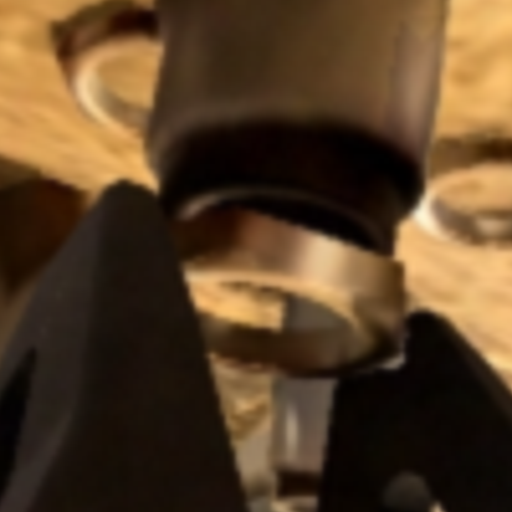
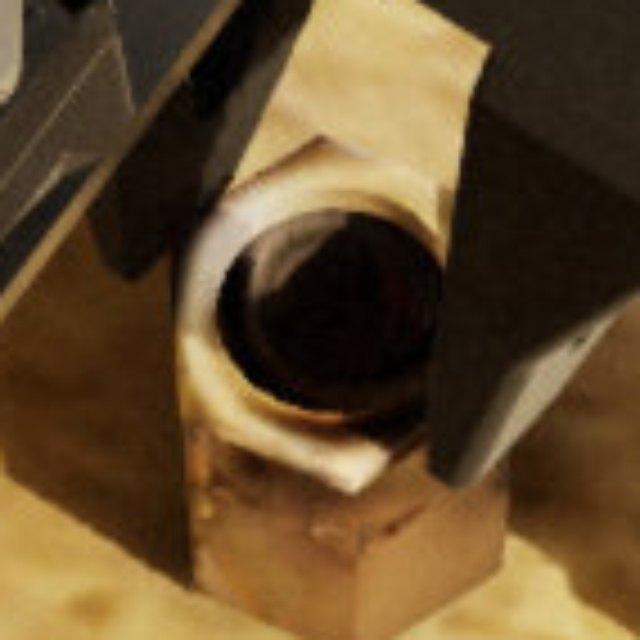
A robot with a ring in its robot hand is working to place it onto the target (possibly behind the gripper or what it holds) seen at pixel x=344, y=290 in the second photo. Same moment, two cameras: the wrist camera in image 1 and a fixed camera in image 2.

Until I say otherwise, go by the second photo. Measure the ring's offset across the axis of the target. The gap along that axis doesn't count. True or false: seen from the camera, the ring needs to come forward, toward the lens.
False
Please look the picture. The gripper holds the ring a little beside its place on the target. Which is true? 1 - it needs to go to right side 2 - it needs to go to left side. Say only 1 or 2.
1
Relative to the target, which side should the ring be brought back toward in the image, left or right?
Right
